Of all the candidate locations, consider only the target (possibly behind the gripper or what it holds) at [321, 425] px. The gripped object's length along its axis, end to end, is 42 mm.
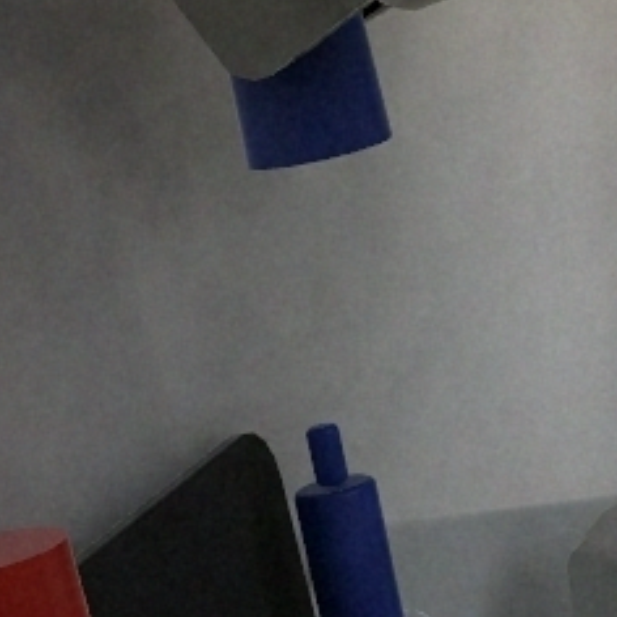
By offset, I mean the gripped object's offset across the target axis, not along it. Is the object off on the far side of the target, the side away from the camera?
No
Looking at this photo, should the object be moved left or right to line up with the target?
It should be moved left.
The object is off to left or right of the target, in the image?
Right
